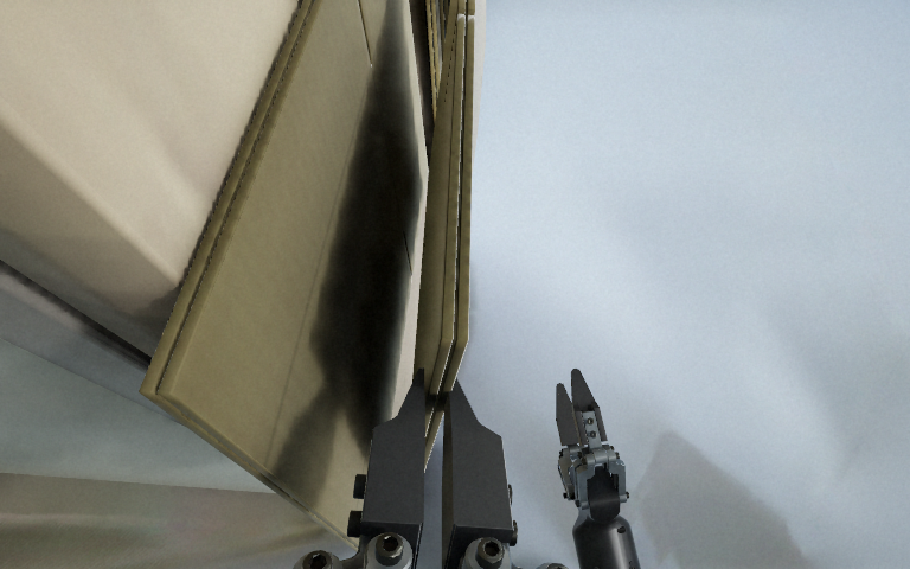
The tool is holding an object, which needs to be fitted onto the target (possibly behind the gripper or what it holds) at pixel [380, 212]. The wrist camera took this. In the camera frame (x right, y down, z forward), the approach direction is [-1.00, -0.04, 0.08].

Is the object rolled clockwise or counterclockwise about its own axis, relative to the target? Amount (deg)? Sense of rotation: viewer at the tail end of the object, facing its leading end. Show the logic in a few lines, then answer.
Across its leading end, its midline runs from (413, 445) to (440, 78)
Matched to the target, that would run from (413, 445) to (440, 79)
So it's rolled about 0°
Answer: 0 degrees
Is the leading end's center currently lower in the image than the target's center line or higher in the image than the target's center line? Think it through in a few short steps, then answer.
Leading end at (429, 221), target at (380, 212)
Gap along the axis ≈ 24.7 mm
Pushed straight on, it lands at (377, 219)
Its miss has a component of 6.4 px down in the image
Scale that way ≈ 2.13 px/mm
Offset = 6.4 / 2.13 = 3.0 mm
Answer: lower
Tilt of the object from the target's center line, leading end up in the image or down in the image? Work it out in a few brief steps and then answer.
Leading end at (429, 221)
10 mm back along its center line: (451, 223)
If it were straight, that would be at (451, 221)
The difference has a component of 1.6 px down in the image
At about 2.16 px/mm, that's 1.6 / 2.16 = 0.7 mm
Its tail end leans asin(0.7 / 10) = 4° that way, so its leading end points up in the image
Answer: up
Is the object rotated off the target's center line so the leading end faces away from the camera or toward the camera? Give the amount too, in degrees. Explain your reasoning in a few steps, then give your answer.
If it were straight, the object would be seen about 83° from end-on
It's seen about 92° from end-on
Its tail end leans 92 - 83 = 9° away from the camera, so its leading end points toward the camera
Answer: toward, 9 degrees
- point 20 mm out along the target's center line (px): (421, 214)
